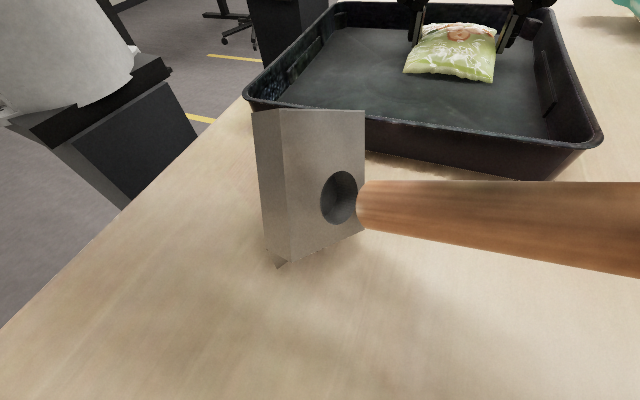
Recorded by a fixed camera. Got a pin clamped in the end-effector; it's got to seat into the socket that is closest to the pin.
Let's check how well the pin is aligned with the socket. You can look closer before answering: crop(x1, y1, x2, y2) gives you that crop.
crop(270, 20, 600, 350)
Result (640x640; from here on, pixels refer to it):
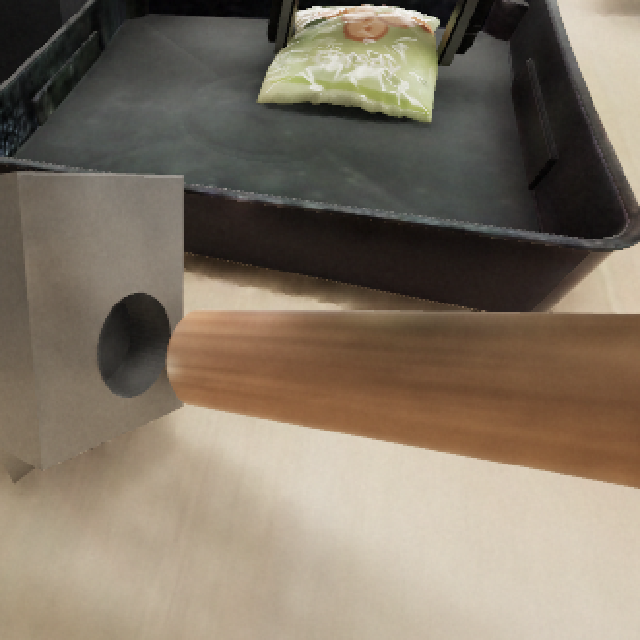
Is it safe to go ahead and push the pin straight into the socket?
Not yet. Swing the pin's rear end 5° down in the image, pivoting on its leading end. Move the pin 8.7 mm towards the camera. Then guide it straight in.
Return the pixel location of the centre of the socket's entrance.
(136, 345)
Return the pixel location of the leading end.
(193, 357)
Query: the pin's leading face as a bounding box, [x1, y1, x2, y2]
[163, 310, 220, 403]
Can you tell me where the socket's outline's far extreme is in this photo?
(168, 352)
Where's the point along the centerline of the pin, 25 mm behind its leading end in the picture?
(277, 365)
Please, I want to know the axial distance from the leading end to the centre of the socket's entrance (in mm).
14.1
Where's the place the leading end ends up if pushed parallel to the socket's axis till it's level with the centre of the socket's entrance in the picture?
(155, 349)
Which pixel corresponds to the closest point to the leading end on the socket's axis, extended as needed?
(174, 354)
